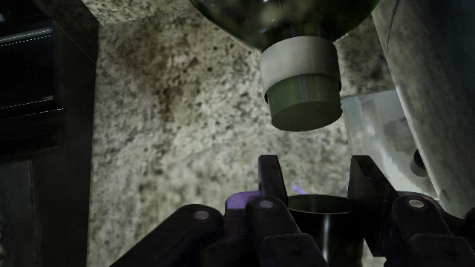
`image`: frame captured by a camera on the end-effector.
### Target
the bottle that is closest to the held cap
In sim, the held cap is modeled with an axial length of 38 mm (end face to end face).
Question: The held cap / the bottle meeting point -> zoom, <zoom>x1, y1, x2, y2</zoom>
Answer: <zoom>200, 17, 450, 267</zoom>
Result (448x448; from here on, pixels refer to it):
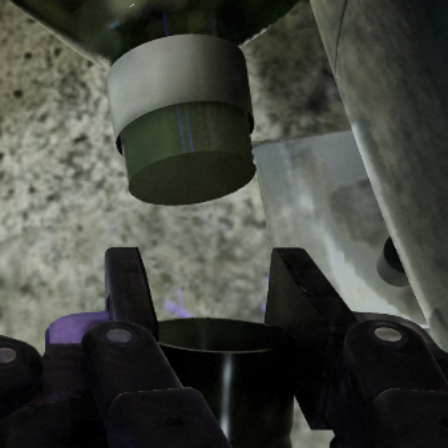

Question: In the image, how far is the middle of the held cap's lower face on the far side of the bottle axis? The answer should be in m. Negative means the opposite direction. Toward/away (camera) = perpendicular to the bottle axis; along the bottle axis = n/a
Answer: 0.000

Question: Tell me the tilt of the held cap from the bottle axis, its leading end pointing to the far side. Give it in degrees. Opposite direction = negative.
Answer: -26

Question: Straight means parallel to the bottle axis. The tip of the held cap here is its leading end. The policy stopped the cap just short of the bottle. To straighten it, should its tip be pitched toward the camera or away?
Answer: Its tip should be pitched away from the camera.

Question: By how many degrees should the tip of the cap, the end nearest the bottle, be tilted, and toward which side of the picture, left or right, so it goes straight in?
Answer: 10° to the left

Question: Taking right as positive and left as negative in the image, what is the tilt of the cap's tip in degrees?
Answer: 10°
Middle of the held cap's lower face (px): (215, 333)
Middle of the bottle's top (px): (191, 180)
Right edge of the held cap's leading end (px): (295, 336)
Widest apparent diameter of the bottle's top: 131 px
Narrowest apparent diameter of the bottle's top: 52 px
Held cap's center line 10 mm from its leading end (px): (214, 383)
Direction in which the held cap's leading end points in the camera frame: [0.01, -1.00, -0.07]
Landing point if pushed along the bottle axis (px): (190, 180)
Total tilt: 27 deg
